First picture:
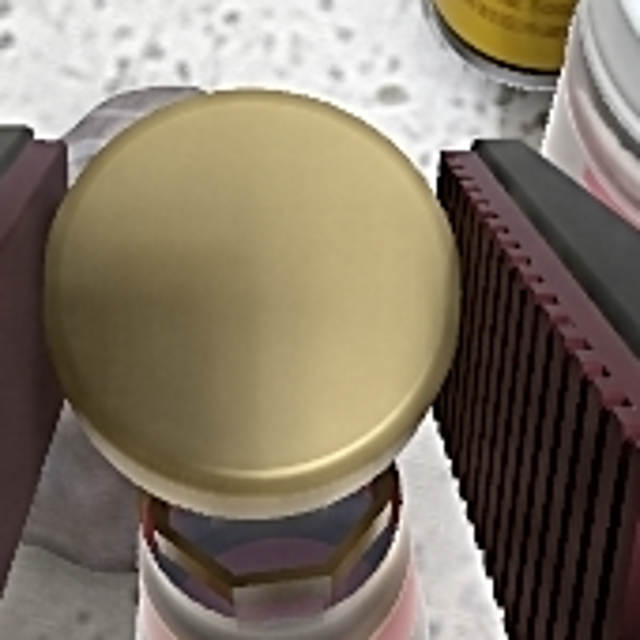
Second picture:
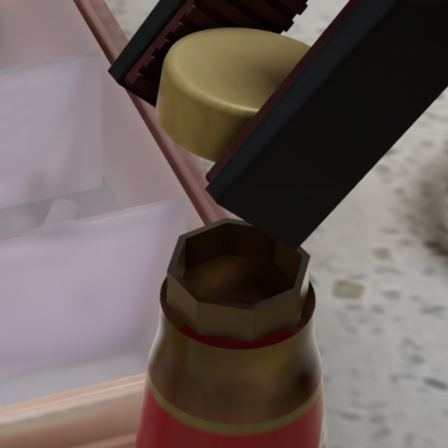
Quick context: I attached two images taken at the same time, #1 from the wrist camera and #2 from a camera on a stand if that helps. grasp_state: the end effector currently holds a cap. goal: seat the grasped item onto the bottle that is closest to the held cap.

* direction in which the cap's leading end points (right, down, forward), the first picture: [-0.03, 0.15, 0.99]
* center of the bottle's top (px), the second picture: (239, 263)
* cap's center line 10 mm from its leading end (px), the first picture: (252, 290)

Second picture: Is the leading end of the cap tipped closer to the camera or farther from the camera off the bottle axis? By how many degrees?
closer, 7°

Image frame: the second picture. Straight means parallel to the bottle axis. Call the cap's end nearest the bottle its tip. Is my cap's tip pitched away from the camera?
No.
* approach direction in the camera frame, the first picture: [0.03, 0.31, 0.95]
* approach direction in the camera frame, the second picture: [0.01, 0.76, 0.65]
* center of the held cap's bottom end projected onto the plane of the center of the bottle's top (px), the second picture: (239, 263)
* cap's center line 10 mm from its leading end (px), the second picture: (253, 77)

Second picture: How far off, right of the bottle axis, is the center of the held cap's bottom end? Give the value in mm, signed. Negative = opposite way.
0.0
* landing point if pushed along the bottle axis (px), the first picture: (264, 467)

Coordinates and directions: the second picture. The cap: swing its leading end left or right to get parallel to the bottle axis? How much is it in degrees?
right, 7°

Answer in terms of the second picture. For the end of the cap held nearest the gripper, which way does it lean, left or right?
right
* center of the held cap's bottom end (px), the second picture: (244, 124)
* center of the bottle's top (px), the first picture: (266, 468)
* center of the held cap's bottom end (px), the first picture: (250, 328)
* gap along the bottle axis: 33.7 mm
